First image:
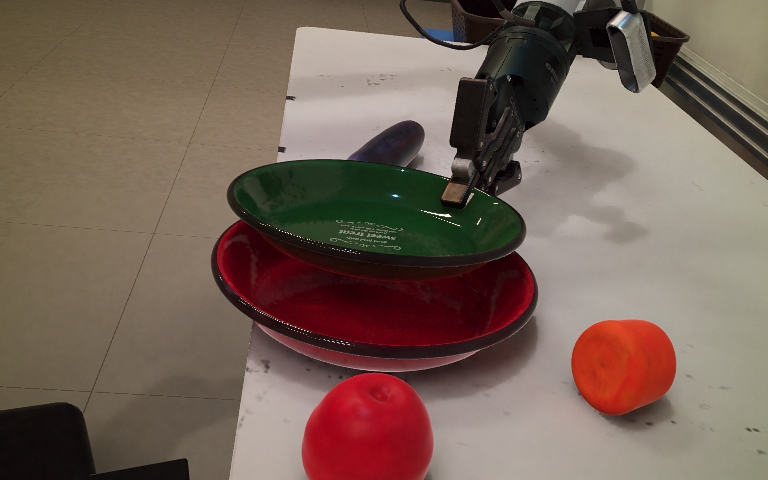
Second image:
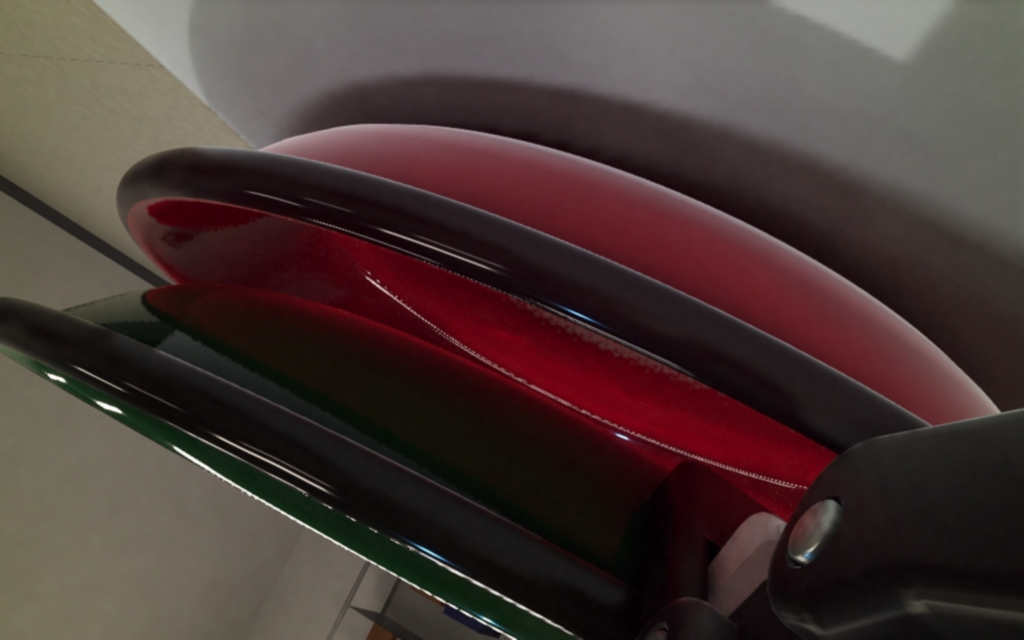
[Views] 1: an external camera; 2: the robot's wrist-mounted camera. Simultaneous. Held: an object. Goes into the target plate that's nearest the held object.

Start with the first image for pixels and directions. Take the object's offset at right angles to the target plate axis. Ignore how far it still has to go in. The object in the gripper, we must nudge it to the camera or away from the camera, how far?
To the camera, 15.4 mm.
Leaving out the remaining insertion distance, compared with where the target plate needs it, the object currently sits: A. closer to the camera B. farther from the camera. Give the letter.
B
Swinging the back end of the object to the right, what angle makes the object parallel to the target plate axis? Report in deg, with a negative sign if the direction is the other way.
-1
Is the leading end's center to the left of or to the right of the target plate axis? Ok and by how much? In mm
left, 4.8 mm
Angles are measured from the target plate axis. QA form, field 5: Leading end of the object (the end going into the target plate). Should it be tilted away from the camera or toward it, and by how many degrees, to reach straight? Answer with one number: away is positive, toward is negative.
5°
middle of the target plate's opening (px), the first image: [377, 261]
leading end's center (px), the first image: [373, 240]
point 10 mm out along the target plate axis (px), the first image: [378, 250]
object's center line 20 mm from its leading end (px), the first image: [376, 215]
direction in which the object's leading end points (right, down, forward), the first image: [-0.13, 0.93, 0.34]
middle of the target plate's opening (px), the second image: [560, 461]
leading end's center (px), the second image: [508, 474]
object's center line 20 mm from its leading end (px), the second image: [470, 549]
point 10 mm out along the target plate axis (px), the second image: [544, 495]
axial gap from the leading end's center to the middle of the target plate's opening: 10.3 mm
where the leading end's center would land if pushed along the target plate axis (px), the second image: [526, 437]
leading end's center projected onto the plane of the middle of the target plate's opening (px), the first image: [371, 252]
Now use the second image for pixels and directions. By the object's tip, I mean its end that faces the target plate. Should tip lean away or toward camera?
toward
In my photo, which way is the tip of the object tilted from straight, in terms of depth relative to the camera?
Away from the camera
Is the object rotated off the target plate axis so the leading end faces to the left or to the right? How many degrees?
right, 1°
